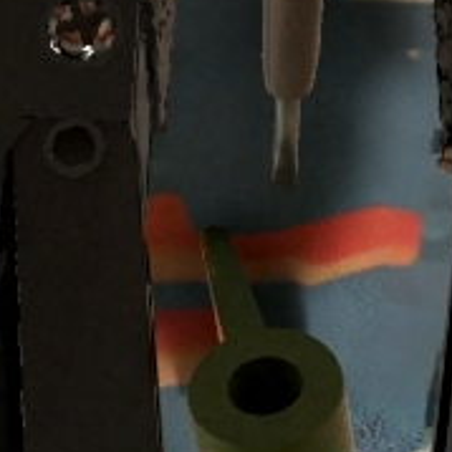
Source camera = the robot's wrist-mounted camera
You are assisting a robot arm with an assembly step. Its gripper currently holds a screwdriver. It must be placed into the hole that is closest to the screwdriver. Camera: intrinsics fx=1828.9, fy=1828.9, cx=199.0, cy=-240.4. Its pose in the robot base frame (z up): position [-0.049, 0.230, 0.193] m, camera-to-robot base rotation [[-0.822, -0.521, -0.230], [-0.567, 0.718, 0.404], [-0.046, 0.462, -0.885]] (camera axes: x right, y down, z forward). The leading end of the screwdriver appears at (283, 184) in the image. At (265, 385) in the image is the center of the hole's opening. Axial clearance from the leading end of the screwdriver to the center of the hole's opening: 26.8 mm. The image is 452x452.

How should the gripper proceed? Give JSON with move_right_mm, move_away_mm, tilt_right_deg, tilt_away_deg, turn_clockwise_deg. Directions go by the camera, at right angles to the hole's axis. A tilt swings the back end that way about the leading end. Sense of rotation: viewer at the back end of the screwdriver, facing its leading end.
{"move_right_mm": -6.3, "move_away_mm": -4.3, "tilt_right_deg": -9, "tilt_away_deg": 3, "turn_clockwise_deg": 0}
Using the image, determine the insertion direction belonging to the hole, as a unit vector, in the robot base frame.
[-0.68, 0.73, 0.00]
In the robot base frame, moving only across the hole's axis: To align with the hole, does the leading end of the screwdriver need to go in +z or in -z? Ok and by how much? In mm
+z, 5 mm
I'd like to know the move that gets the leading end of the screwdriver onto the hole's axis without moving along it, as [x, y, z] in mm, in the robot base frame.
[4.1, 3.9, 5.1]
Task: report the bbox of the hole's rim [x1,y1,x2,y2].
[227, 356, 302, 415]
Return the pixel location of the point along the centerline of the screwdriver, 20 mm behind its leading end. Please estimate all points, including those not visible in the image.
(290, 50)
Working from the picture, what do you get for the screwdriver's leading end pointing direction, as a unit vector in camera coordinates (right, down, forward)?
[-0.01, 0.87, 0.49]
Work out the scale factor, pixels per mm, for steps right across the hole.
8.2
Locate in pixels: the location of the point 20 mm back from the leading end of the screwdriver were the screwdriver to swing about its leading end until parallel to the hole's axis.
(261, 47)
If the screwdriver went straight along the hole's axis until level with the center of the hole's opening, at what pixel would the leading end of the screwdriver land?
(310, 350)
